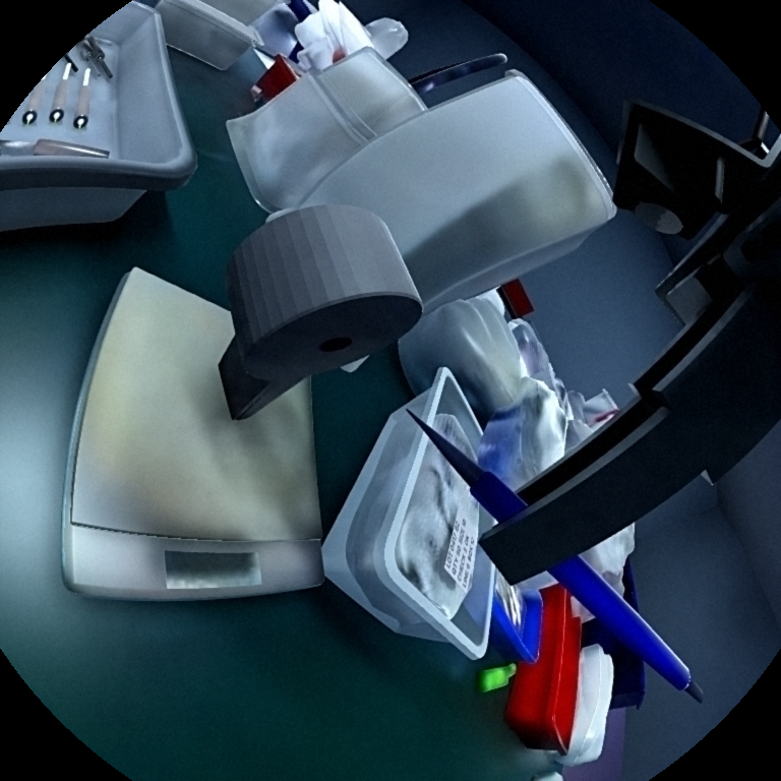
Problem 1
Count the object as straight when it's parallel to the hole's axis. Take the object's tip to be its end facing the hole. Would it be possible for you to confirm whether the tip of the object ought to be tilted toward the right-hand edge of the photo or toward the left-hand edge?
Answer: It ought to be tilted toward the right-hand edge.
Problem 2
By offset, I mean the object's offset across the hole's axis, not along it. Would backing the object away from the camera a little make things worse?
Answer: Yes
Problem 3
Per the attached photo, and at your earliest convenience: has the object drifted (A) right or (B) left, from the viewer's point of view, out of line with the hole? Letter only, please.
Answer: A
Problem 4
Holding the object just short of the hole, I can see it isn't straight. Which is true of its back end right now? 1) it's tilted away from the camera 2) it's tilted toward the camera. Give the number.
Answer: 2
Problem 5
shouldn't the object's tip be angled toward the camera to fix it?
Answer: yes
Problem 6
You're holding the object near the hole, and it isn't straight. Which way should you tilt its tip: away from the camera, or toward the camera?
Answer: toward
